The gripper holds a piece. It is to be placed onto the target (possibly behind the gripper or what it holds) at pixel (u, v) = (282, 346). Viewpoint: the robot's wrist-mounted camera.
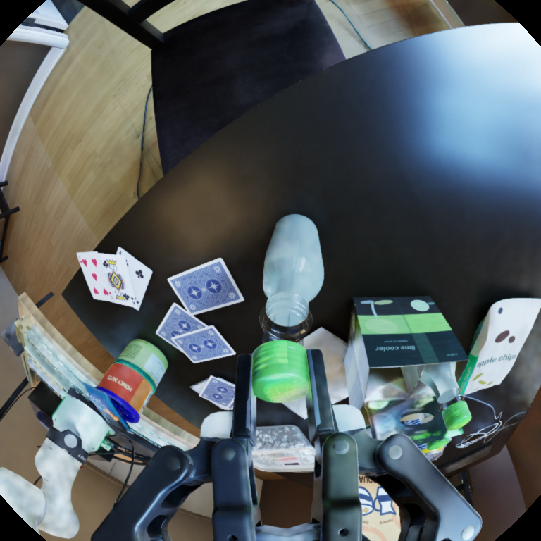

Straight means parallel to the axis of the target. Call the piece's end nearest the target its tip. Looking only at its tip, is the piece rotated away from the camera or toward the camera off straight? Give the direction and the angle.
Toward the camera, 4.4°

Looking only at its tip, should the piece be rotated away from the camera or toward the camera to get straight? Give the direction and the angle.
Away from the camera, 4.4°

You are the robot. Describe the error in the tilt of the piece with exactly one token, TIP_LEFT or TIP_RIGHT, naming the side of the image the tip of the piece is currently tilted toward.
TIP_LEFT

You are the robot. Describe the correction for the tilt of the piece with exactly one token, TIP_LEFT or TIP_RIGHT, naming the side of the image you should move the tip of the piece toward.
TIP_RIGHT
